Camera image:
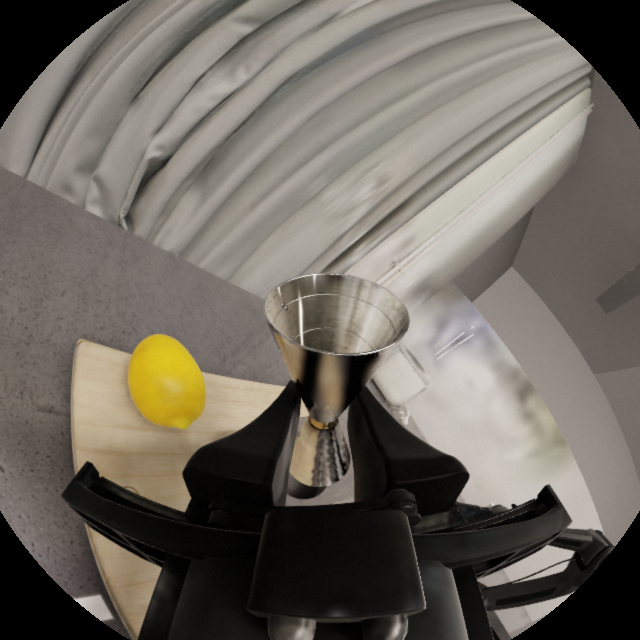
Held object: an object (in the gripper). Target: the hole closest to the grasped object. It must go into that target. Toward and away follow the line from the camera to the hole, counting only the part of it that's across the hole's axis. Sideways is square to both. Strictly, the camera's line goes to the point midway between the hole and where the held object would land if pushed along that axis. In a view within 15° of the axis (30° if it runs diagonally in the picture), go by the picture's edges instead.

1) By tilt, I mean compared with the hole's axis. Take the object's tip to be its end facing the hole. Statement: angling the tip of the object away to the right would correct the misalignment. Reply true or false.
false
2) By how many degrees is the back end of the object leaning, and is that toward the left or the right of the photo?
11°, toward the left.
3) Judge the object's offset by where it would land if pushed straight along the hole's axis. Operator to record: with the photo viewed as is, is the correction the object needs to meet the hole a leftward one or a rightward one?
Leftward
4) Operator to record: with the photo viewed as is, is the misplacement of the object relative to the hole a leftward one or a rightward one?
Rightward
